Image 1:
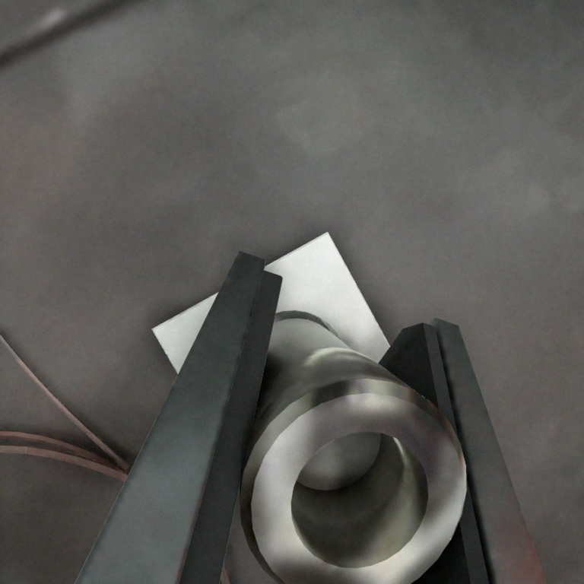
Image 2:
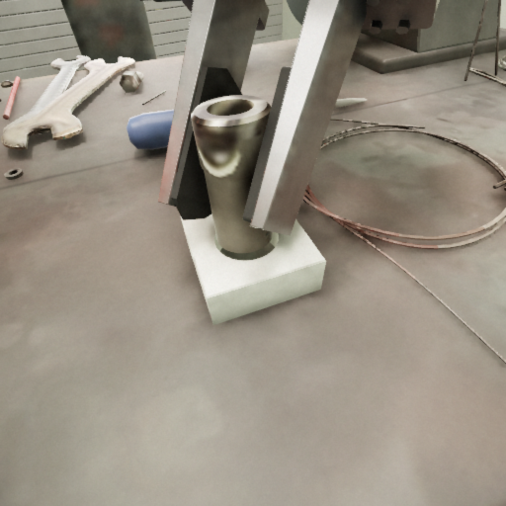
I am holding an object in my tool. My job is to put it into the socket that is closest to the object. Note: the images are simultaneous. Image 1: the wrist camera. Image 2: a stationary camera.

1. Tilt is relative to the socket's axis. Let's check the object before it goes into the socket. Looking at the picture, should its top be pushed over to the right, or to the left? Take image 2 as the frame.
Right
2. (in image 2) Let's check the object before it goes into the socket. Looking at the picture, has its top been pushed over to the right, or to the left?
Left
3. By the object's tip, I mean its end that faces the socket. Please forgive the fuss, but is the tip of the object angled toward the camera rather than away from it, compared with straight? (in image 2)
Yes
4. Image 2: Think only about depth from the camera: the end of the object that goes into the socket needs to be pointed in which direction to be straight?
Away from the camera
